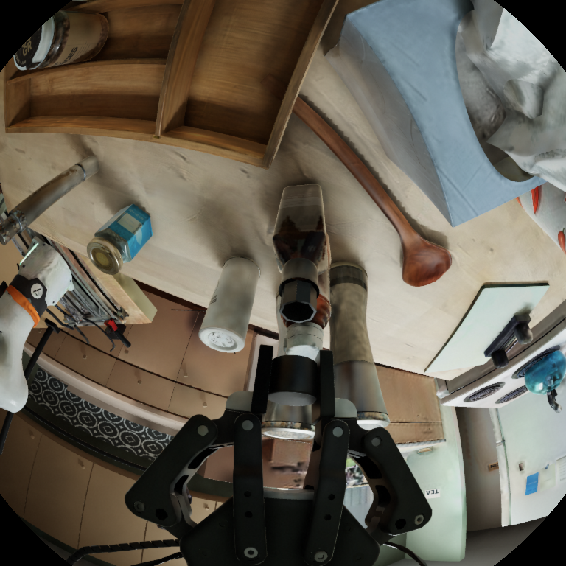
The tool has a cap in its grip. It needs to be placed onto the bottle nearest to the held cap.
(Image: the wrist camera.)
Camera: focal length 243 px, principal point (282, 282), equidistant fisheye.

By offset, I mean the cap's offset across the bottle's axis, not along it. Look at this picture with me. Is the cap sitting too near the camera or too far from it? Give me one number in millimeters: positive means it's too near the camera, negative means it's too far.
-12.0 mm
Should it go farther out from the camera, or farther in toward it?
Farther in toward the camera, 12.0 mm.
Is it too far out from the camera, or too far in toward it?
Too far out from the camera, 12.0 mm.
